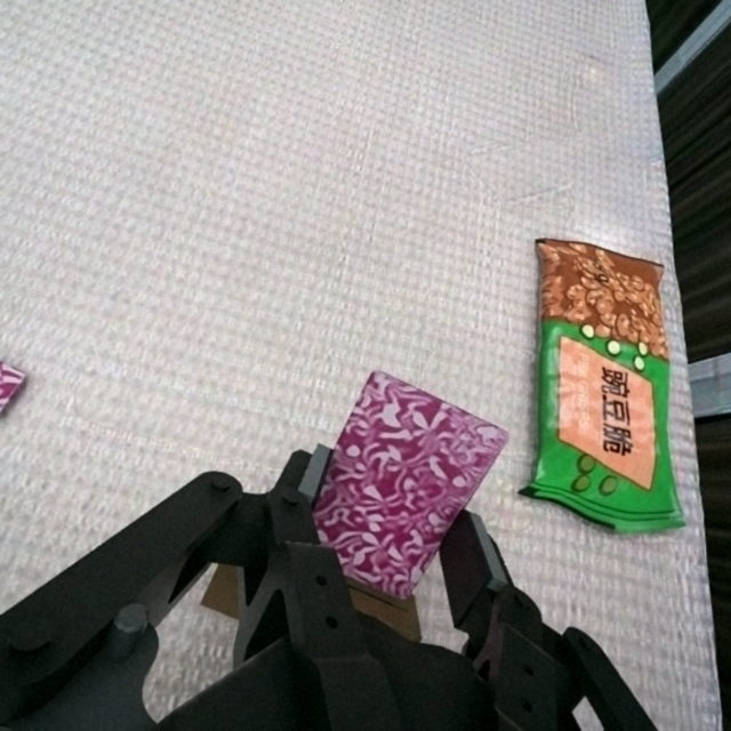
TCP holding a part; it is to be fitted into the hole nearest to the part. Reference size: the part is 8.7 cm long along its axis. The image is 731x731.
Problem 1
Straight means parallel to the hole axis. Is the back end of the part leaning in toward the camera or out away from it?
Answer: toward
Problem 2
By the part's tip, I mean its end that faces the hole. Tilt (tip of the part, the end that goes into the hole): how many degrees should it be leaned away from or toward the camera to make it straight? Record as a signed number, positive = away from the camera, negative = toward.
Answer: -5°
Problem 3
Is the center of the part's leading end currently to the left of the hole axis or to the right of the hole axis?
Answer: Right
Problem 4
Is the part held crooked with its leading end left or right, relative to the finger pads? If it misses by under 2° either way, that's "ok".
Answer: ok
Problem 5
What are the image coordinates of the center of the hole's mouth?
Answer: [331, 578]
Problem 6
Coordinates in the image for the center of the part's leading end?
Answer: [345, 576]
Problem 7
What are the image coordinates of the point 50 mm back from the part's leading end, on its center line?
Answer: [398, 480]
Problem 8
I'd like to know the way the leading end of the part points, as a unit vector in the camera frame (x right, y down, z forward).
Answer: [-0.43, 0.87, 0.24]
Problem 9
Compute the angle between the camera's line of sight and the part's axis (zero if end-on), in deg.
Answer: 50°
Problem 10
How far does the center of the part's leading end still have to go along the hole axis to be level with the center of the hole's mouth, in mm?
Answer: 2.5 mm
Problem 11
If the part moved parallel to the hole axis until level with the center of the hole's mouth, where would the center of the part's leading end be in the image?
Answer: [342, 580]
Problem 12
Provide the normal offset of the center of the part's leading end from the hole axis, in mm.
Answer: 5.1 mm
